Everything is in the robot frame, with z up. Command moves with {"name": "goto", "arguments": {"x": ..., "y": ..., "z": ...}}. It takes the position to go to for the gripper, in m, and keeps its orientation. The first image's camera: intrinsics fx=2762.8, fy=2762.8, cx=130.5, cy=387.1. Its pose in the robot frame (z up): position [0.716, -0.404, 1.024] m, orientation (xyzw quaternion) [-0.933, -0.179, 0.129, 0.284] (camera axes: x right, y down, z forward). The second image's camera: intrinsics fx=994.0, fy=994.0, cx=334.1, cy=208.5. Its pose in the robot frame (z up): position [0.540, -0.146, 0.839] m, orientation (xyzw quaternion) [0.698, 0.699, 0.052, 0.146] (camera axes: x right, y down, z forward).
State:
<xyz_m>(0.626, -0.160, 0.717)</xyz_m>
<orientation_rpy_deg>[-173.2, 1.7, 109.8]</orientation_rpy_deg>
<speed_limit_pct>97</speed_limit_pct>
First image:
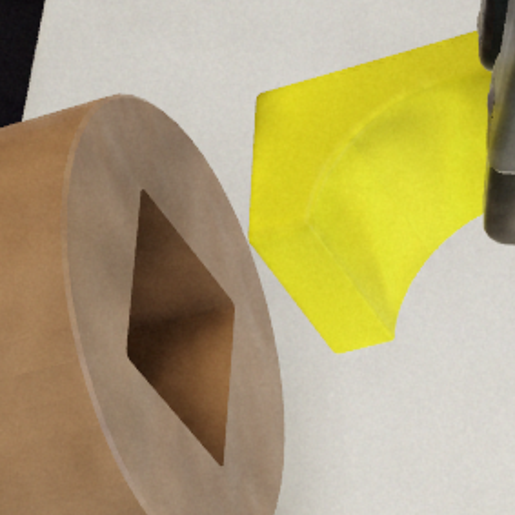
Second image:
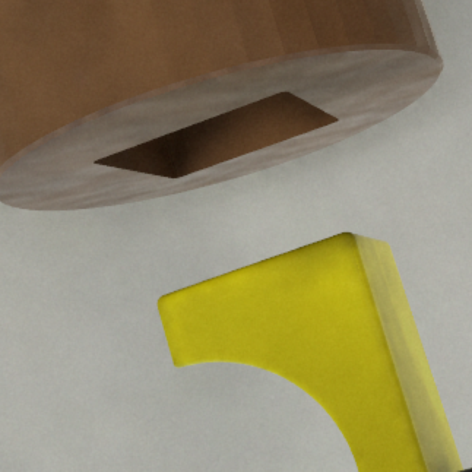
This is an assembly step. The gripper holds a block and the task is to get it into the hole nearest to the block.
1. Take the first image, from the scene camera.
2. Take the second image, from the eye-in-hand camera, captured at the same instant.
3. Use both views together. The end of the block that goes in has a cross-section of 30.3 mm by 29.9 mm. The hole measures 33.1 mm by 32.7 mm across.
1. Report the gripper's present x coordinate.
0.626

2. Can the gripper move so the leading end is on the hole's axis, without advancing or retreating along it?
{"name": "goto", "arguments": {"x": 0.631, "y": -0.164, "z": 0.707}}
